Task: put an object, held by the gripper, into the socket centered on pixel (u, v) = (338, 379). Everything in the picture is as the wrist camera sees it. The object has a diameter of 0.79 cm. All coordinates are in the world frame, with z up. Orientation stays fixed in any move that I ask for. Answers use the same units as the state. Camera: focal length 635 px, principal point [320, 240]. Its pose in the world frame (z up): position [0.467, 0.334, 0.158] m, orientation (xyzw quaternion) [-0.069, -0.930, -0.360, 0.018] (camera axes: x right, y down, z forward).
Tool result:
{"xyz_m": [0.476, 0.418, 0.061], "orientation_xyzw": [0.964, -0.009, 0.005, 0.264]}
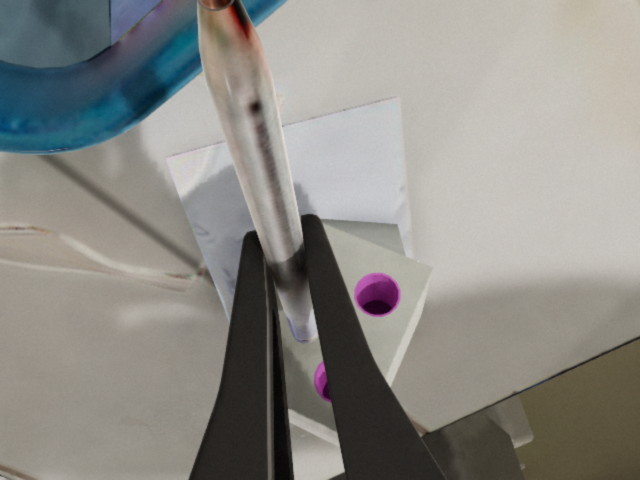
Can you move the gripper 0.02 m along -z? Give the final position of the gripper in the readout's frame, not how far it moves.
[0.476, 0.418, 0.041]
